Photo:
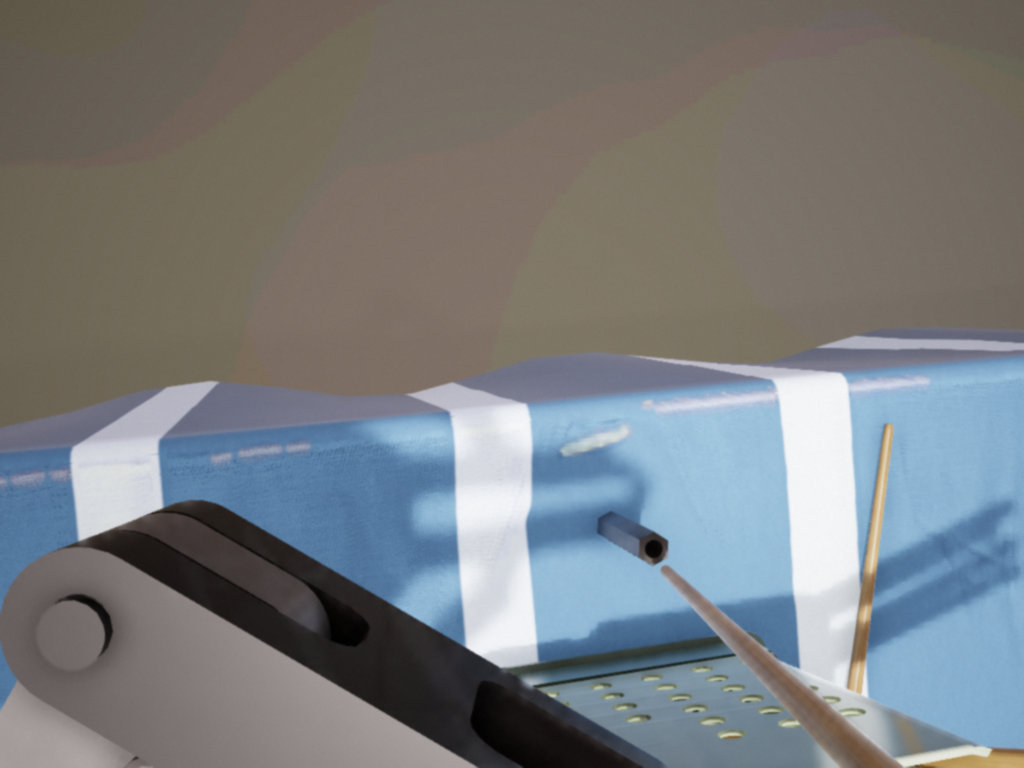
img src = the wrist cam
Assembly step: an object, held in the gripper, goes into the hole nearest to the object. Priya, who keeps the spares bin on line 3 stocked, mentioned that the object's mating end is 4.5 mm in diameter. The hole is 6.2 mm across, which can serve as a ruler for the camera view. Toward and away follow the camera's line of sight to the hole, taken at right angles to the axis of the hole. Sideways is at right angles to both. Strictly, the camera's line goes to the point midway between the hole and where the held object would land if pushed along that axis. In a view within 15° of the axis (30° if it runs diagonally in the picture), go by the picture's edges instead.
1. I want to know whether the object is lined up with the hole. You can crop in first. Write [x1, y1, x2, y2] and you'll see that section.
[620, 510, 720, 610]
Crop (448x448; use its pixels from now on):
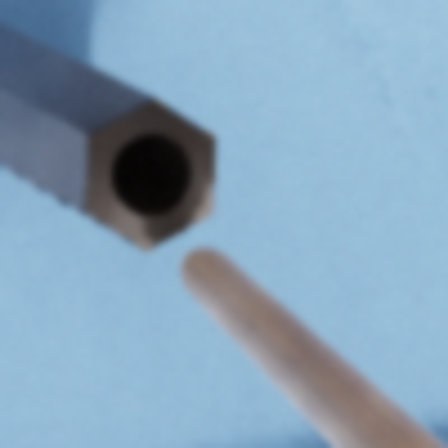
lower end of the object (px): (199, 266)
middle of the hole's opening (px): (151, 175)
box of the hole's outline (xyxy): [111, 133, 190, 216]
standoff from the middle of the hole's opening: 13.1 mm
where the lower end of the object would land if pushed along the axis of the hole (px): (142, 233)
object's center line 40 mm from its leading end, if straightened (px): (402, 382)
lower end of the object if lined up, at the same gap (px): (207, 205)
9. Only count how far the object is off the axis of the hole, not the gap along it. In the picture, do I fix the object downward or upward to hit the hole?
Fix it upward in the picture.
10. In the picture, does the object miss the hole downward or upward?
It misses downward in the picture.
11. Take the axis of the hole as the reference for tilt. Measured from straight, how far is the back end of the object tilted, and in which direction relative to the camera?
5.4°, toward the camera
